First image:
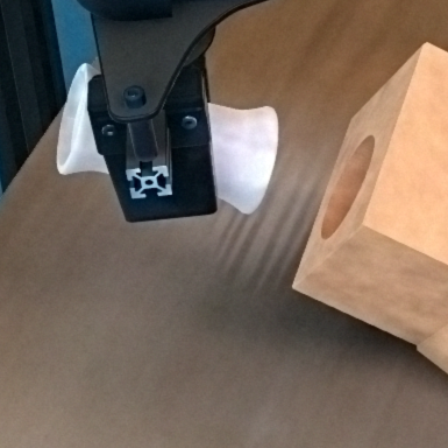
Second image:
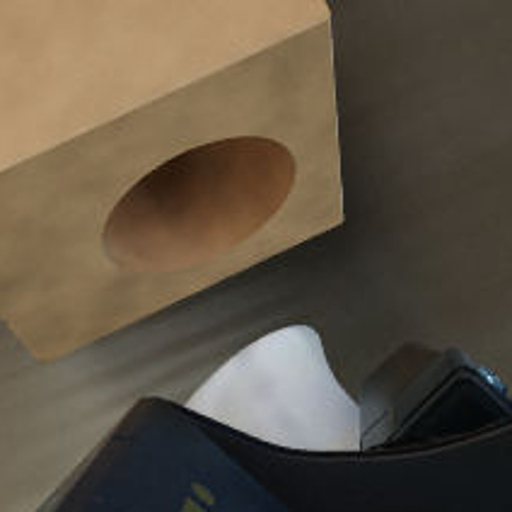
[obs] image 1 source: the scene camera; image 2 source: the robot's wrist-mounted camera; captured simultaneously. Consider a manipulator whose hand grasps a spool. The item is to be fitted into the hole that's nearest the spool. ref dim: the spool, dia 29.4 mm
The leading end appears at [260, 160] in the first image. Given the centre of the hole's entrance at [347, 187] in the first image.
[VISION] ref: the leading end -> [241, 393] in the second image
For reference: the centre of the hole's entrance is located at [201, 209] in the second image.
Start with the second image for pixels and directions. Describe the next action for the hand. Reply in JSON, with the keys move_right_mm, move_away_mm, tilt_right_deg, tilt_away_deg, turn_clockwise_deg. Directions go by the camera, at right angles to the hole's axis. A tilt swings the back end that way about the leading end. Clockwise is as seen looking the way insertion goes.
{"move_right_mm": 6.8, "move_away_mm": -18.7, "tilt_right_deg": -14, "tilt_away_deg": 0, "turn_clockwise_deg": 0}
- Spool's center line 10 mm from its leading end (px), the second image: [282, 440]
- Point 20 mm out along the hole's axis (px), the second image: [260, 325]
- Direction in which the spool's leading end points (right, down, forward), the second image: [-0.63, -0.72, 0.28]
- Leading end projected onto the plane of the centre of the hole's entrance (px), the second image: [187, 282]
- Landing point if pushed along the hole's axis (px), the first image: [328, 193]
